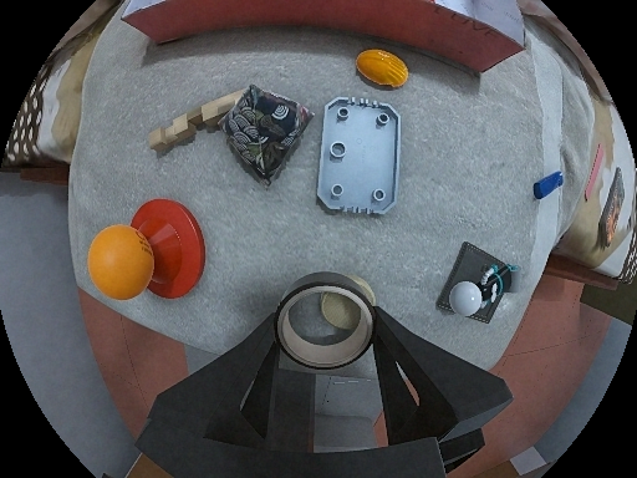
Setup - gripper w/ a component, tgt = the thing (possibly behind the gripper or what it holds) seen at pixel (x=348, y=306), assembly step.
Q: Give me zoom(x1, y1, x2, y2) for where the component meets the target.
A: zoom(230, 220, 420, 410)
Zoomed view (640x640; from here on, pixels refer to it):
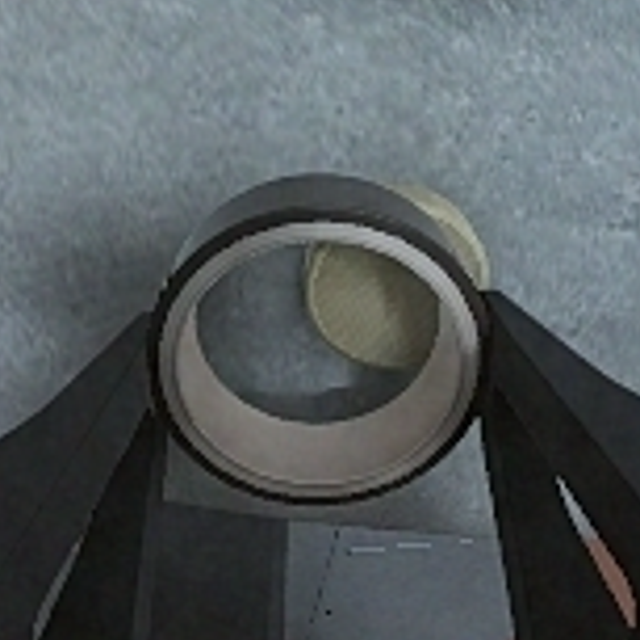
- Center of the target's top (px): [399, 291]
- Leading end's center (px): [317, 320]
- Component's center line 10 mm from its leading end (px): [318, 350]
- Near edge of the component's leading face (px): [290, 174]
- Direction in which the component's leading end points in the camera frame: [0.01, -0.11, 0.99]
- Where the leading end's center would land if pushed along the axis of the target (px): [316, 295]
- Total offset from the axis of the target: 14 mm
